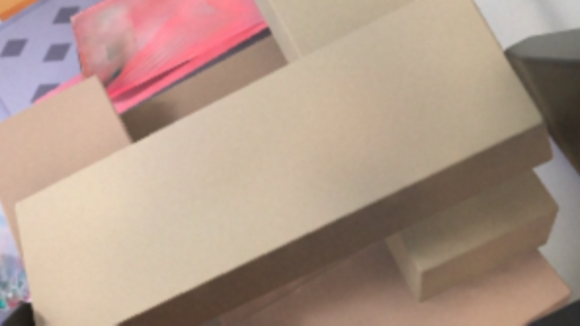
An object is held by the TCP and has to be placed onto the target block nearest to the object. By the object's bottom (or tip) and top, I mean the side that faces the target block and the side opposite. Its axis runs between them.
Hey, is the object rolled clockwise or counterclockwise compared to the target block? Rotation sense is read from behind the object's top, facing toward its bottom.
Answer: Clockwise
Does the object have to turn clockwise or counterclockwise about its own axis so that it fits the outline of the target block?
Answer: Counterclockwise
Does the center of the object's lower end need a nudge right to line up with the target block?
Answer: No
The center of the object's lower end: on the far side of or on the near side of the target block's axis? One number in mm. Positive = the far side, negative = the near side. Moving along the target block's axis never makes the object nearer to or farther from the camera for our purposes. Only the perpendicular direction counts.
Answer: -8
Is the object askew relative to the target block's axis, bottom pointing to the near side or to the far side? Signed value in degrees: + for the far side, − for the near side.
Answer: 4
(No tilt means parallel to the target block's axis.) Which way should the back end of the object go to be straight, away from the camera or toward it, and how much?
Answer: Away from the camera, 4 degrees.
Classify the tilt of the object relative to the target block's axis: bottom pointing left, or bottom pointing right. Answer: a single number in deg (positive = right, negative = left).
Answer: 15
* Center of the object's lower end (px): (288, 197)
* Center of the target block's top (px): (277, 221)
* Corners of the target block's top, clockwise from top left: (170, 210), (322, 130), (389, 232), (226, 323)
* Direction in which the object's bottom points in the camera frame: [0.36, 0.44, 0.82]
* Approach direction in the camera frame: [0.13, 0.58, 0.81]
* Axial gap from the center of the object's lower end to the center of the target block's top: 25 mm
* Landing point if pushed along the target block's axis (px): (303, 257)
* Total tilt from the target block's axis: 15°
